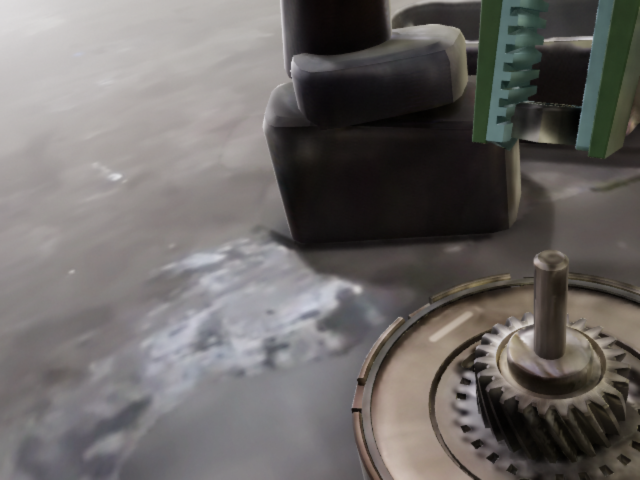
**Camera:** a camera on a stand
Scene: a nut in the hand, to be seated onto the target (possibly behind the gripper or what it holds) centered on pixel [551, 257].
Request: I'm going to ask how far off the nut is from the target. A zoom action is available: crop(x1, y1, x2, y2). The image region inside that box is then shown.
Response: crop(360, 40, 640, 320)
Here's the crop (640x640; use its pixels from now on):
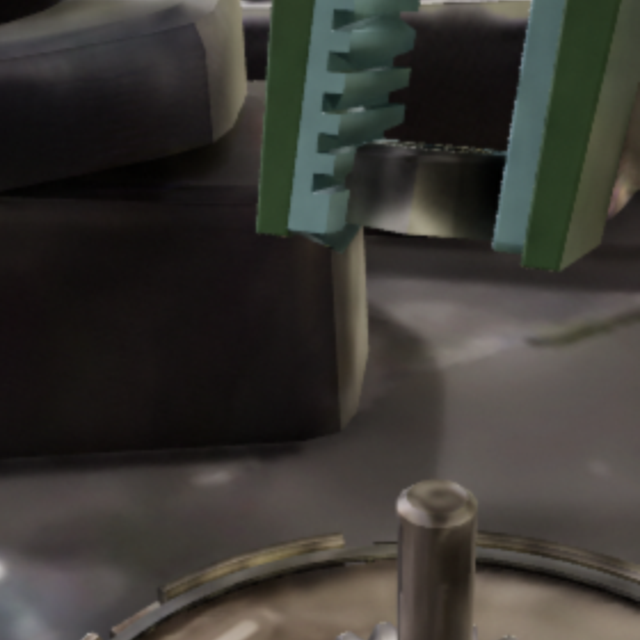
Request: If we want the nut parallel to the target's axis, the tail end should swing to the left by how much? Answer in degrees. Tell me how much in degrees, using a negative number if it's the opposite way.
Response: 8
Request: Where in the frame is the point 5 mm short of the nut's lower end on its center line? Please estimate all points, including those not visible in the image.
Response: (438, 180)
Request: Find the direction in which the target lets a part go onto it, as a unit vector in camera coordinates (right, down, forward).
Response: [0.18, 0.81, 0.56]
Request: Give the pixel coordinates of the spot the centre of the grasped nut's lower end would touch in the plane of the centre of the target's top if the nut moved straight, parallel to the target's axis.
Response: (427, 494)
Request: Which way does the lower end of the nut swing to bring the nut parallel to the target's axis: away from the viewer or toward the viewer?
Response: Away
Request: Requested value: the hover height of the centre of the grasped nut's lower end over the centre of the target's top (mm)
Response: 35
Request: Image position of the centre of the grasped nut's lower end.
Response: (431, 228)
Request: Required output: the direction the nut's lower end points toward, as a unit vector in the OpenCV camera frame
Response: [-0.07, 0.96, 0.26]
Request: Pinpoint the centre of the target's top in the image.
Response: (436, 496)
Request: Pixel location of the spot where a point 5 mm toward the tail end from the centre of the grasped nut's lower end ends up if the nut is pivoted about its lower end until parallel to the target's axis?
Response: (431, 185)
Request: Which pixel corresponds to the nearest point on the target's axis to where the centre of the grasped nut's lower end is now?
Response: (442, 229)
